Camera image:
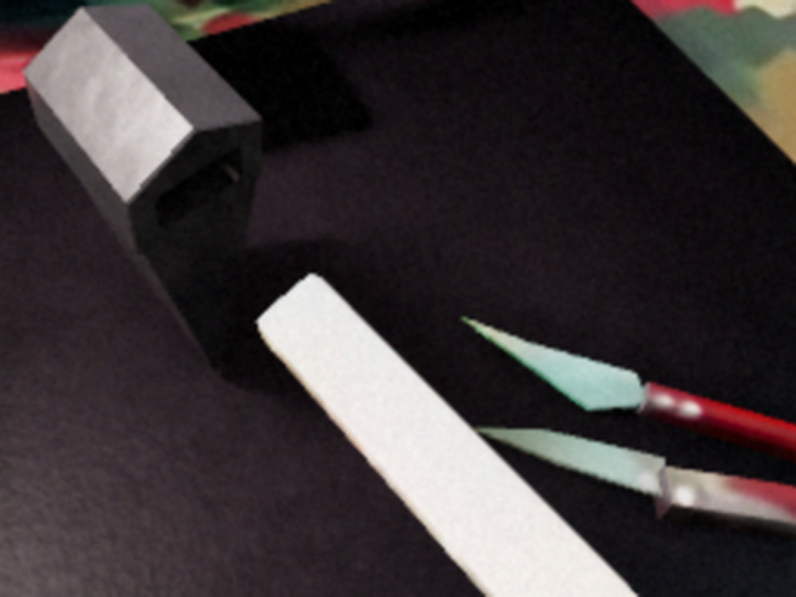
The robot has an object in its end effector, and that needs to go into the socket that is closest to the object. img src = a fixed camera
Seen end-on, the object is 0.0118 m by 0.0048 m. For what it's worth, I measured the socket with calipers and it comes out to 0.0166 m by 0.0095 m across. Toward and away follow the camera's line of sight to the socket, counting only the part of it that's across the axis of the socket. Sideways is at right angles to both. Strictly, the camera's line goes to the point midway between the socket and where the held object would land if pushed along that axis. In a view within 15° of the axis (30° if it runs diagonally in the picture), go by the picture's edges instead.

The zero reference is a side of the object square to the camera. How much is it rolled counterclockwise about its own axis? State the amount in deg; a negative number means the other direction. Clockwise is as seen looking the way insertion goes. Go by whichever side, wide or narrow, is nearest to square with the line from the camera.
-11

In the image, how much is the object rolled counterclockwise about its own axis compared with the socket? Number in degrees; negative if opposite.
+9

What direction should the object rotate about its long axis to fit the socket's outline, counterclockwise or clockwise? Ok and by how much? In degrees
9 deg clockwise

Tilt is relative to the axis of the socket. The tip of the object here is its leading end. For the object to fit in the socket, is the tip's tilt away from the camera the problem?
Yes

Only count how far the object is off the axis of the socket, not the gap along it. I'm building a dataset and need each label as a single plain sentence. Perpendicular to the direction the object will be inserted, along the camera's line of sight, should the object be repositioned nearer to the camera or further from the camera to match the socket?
It should be repositioned nearer to the camera.

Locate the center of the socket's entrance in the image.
(200, 187)

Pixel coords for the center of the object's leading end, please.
(285, 301)

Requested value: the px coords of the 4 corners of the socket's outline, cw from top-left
(154, 198), (241, 143), (242, 177), (159, 232)

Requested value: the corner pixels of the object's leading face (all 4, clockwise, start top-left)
(251, 319), (312, 267), (318, 284), (258, 335)

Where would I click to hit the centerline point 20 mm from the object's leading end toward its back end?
(380, 403)

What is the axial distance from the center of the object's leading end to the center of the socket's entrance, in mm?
21.1

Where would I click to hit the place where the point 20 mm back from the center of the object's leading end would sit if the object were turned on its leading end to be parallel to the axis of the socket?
(381, 412)

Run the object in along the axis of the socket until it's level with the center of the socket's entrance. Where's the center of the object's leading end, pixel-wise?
(202, 204)

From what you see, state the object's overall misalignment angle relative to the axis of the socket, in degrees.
9
